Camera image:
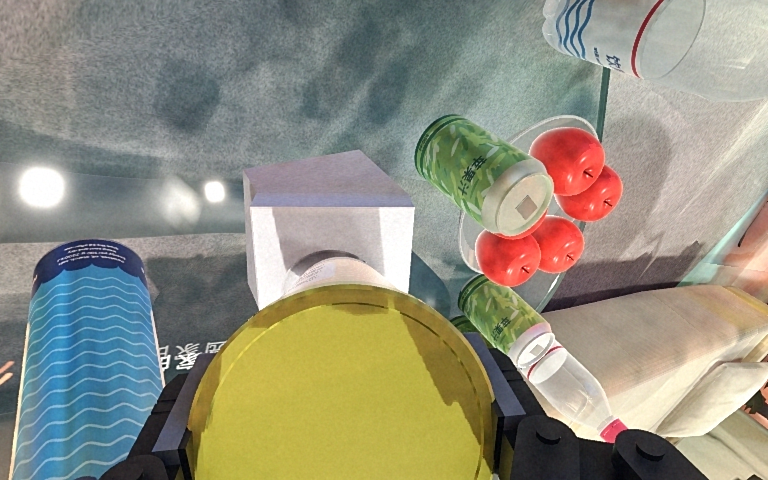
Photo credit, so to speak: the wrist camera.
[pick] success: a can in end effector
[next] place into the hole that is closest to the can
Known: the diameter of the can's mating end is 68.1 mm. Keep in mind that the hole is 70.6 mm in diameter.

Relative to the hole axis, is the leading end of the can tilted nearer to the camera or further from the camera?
further
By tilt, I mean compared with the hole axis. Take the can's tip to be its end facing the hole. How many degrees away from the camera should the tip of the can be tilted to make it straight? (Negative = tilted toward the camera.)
-24°
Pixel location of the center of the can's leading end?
(341, 306)
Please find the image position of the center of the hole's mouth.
(331, 294)
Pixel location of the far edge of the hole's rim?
(332, 335)
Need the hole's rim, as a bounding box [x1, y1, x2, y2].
[280, 249, 380, 335]
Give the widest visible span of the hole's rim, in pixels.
99 px
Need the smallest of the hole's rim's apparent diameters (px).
85 px
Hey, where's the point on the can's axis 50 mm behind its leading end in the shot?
(341, 319)
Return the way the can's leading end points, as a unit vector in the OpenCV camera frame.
[-0.11, 0.00, 0.99]
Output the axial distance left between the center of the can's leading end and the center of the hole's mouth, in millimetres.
16 mm
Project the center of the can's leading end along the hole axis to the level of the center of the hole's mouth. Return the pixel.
(340, 294)
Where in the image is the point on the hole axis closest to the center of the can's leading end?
(331, 306)
